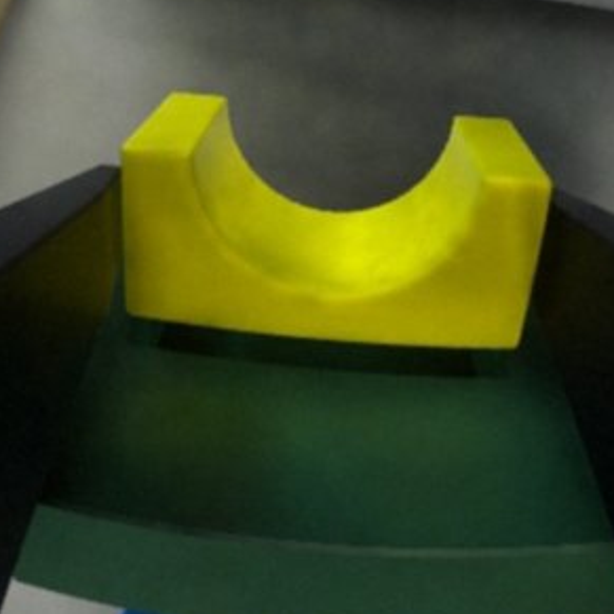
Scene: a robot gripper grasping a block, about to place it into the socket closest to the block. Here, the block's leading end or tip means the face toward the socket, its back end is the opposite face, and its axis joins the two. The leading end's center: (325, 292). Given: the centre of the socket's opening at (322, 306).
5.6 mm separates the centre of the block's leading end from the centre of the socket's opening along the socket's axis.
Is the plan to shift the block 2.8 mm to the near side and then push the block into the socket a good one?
No. That move goes the wrong way. Swing the block's back end 7° to the near side, pivoting on its leading end. Move the block 2.8 mm to the far side. Then guide it straight in.
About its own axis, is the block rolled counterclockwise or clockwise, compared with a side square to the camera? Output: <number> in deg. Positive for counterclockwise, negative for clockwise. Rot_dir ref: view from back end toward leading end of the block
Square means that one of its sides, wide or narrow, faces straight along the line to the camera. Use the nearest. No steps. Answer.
0
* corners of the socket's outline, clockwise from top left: (169, 238), (484, 266), (510, 378), (123, 343)
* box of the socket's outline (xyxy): [123, 238, 510, 378]
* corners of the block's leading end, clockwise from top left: (170, 234), (487, 260), (518, 351), (123, 317)
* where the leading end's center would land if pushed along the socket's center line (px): (322, 317)
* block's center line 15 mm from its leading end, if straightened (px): (332, 216)
